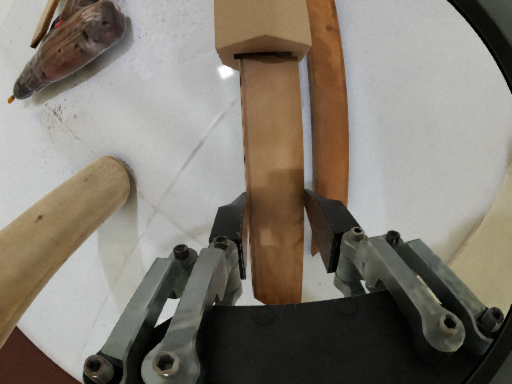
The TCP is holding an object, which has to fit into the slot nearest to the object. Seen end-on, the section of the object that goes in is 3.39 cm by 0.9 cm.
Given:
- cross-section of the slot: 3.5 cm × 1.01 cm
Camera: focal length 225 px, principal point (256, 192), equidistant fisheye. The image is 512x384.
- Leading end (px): (268, 57)
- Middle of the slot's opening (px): (263, 54)
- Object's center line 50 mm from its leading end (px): (273, 139)
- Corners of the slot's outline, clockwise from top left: (232, 54), (294, 51), (291, 56), (234, 59)
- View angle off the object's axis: 68°
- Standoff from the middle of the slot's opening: 2 mm
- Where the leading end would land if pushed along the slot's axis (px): (268, 54)
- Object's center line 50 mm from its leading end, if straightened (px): (273, 138)
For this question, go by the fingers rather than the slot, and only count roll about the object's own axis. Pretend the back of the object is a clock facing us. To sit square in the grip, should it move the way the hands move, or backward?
It should move backward, 9°.
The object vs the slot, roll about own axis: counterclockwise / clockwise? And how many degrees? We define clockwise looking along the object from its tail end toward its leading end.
Clockwise, 9°
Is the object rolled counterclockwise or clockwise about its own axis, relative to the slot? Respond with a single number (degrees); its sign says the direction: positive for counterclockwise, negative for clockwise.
-9
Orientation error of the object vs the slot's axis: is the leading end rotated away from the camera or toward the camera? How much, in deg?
Away, 3°
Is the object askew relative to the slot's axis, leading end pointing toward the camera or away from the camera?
Away
